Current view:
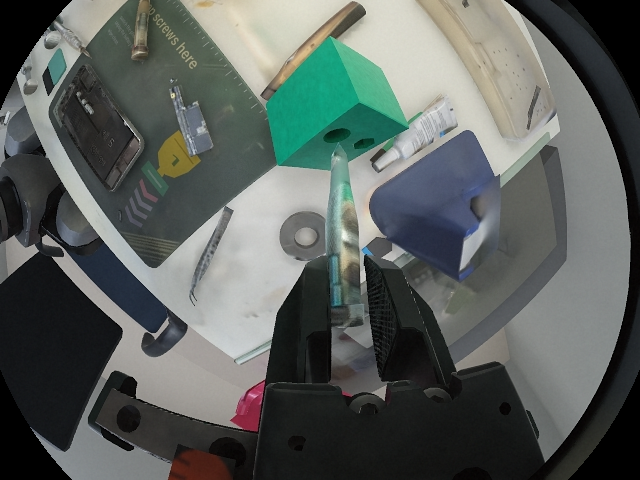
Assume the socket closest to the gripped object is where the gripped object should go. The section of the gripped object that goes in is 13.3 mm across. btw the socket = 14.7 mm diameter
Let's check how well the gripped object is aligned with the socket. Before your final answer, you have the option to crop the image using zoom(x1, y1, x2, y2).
zoom(270, 120, 400, 250)
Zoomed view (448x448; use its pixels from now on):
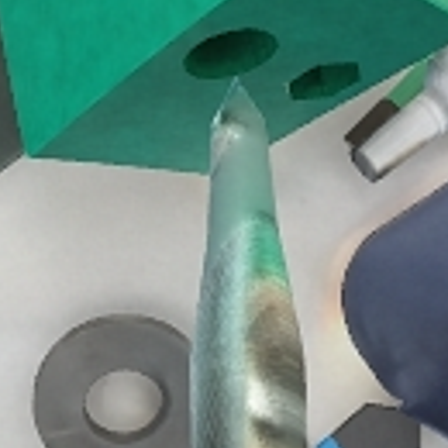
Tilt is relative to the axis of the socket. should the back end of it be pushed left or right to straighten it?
right
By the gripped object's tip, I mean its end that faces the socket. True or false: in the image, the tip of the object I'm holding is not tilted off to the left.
True
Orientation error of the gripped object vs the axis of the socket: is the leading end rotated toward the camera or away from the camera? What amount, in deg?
Away, 10 deg
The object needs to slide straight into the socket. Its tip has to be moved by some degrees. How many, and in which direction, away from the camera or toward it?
10 degrees, toward the camera.
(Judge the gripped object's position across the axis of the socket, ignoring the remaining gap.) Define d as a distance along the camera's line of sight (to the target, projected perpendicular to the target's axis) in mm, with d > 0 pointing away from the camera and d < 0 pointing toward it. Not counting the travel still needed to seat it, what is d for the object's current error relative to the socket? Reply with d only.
1.9
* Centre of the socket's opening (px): (230, 55)
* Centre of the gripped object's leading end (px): (236, 76)
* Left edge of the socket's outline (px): (183, 69)
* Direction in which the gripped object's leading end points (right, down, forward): [-0.01, -0.98, 0.22]
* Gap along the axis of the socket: 2.9 mm
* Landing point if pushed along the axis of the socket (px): (231, 61)
